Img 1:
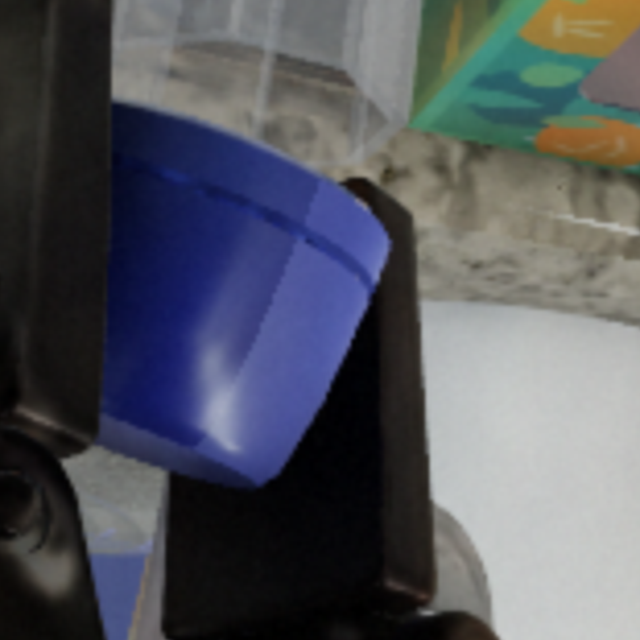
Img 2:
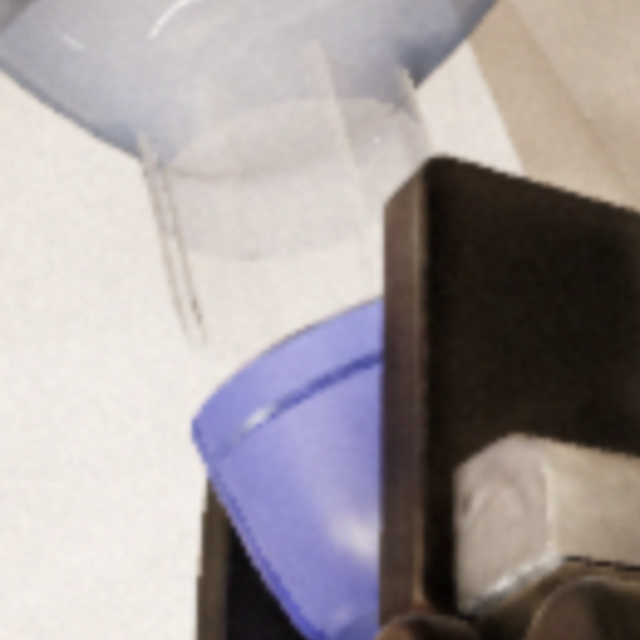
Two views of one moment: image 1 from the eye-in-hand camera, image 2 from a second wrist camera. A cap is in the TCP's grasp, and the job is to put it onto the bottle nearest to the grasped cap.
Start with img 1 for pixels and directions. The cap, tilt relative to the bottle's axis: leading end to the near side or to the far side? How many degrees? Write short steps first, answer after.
If it were straight, the cap would be seen about 68° from end-on
It's seen about 75° from end-on
Its rear end leans 75 - 68 = 7° to the far side, so its leading end points to the near side
Answer: 7° to the near side
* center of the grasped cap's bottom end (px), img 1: (198, 175)
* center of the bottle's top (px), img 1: (242, 107)
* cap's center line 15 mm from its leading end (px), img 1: (129, 351)
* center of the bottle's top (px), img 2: (322, 295)
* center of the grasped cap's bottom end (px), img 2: (364, 358)
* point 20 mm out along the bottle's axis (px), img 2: (383, 507)
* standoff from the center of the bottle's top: 5.8 mm
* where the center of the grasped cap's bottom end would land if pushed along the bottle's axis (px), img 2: (347, 300)
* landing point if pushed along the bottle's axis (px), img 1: (211, 109)
